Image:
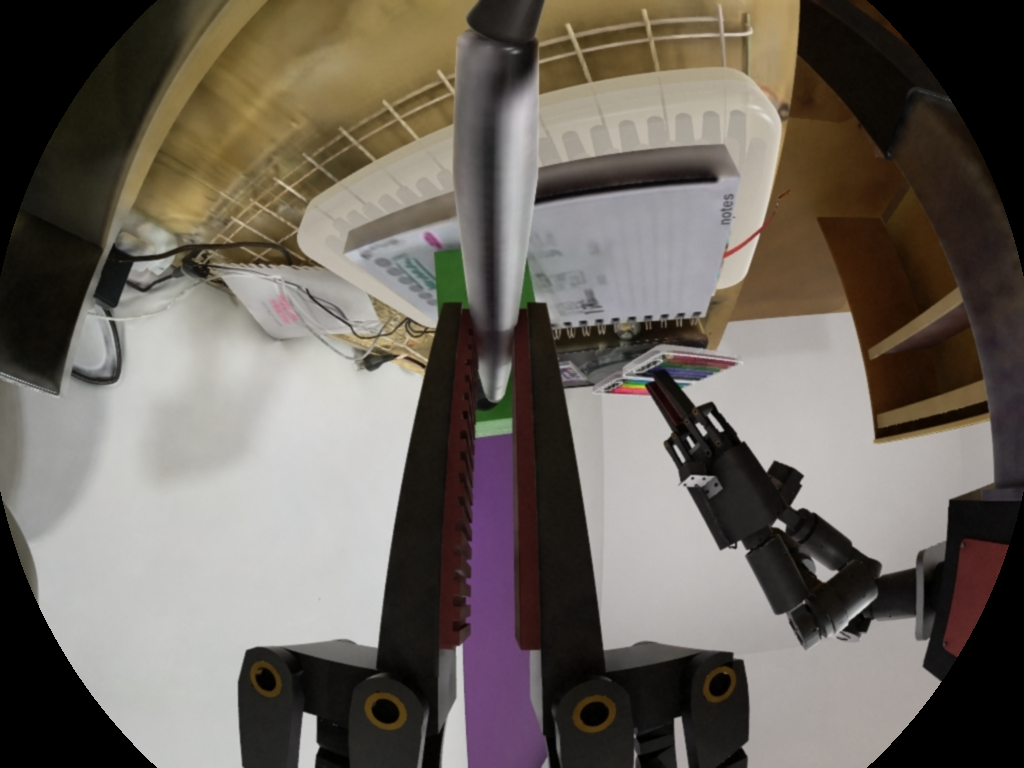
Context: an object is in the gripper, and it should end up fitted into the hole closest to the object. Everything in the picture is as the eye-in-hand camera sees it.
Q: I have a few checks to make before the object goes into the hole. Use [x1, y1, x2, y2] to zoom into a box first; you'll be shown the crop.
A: [460, 360, 560, 460]
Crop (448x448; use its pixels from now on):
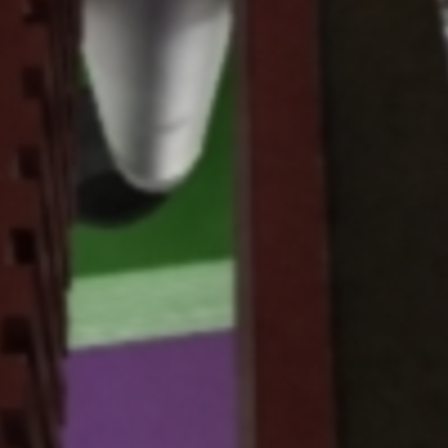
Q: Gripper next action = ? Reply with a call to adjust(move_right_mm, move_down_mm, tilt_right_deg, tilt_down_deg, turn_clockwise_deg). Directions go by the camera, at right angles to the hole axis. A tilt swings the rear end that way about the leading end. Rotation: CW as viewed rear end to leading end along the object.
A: adjust(-4.7, -1.6, 1, 1, 0)
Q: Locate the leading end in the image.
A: x=155, y=154
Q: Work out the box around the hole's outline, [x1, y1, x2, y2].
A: [40, 91, 172, 220]
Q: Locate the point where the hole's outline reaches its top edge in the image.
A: x=107, y=91
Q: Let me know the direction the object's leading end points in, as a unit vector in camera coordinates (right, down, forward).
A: [-0.04, 0.26, 0.96]
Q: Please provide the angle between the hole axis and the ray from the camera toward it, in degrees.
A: 13°
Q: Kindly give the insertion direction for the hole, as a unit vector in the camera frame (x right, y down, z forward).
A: [-0.06, 0.25, 0.97]
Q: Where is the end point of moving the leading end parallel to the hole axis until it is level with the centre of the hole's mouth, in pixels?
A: x=154, y=171
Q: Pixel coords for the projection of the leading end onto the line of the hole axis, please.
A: x=104, y=137
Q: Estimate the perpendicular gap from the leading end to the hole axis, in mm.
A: 5.0 mm
